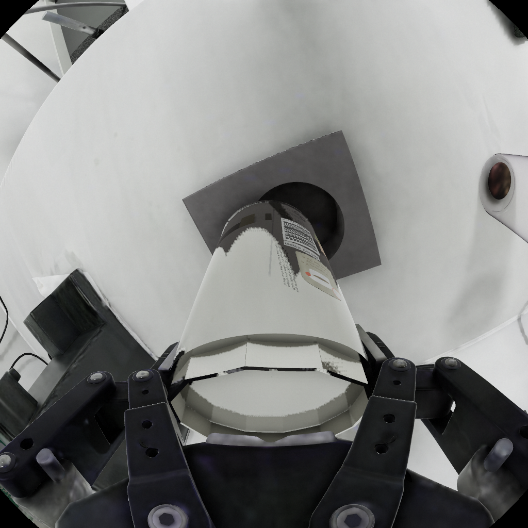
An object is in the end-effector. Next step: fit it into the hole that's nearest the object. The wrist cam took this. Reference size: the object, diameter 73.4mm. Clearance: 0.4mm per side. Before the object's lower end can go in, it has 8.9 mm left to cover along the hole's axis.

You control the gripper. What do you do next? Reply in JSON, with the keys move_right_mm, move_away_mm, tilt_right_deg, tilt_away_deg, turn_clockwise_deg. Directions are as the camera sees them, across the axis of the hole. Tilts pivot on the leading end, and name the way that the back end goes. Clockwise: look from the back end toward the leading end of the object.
{"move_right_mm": 20.6, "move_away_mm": -13.2, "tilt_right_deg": -6, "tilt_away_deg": -1, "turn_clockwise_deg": 0}
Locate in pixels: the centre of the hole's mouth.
(297, 229)
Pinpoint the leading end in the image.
(268, 247)
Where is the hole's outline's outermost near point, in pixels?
(302, 182)
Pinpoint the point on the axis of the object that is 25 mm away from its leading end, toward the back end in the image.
(268, 263)
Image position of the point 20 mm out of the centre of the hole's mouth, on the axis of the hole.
(297, 239)
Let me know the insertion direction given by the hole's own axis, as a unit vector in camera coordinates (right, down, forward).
[0.11, -0.47, 0.88]
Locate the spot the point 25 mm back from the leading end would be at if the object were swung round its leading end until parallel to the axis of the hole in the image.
(265, 262)
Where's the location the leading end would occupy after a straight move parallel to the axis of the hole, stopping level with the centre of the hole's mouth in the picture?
(269, 242)
